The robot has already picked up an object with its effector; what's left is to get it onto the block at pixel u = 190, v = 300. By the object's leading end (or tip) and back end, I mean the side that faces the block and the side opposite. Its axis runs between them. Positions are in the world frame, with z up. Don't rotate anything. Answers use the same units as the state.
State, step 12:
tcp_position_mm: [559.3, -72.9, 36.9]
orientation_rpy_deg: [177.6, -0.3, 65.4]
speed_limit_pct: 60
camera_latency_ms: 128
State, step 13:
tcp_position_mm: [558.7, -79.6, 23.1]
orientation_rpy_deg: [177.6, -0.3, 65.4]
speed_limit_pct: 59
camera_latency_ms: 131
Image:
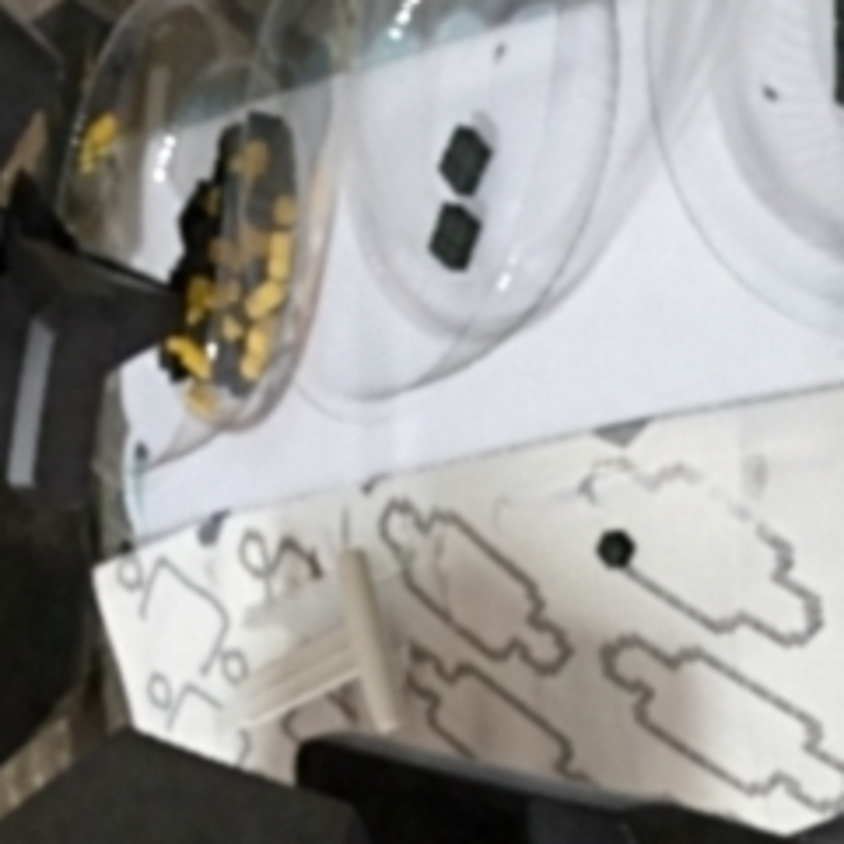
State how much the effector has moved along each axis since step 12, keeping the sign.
[-0.6, -6.7, -13.8]
